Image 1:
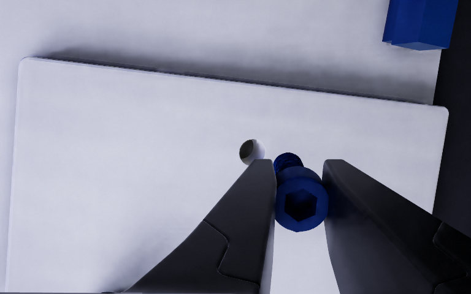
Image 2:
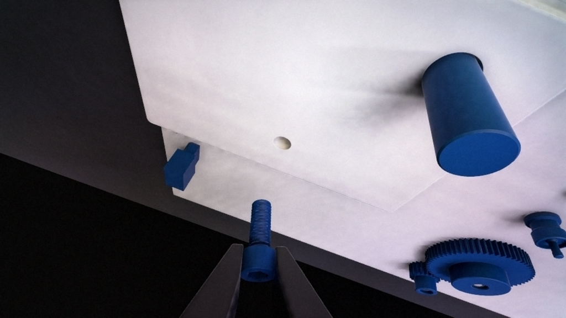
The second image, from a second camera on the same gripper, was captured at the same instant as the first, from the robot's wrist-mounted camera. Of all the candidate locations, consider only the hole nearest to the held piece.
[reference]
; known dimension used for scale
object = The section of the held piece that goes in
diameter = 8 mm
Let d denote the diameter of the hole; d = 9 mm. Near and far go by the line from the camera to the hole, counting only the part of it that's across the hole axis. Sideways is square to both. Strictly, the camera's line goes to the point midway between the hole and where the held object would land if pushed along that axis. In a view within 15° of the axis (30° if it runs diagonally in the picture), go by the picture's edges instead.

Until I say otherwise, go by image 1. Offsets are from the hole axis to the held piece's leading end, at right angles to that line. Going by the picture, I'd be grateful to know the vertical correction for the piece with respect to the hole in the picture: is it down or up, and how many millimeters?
Down, 1.2 mm

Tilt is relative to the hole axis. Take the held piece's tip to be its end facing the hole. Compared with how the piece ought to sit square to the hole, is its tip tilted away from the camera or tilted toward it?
Away from the camera

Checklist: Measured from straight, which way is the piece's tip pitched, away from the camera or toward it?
The tip is pitched 10° away from the camera.

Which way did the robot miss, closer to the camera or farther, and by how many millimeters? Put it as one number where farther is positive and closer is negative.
-1.4 mm

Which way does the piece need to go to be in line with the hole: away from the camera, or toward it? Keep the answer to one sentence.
It needs to go away from the camera.

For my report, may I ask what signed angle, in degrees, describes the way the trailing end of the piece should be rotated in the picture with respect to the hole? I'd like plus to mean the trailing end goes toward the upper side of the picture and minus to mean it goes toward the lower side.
+12°
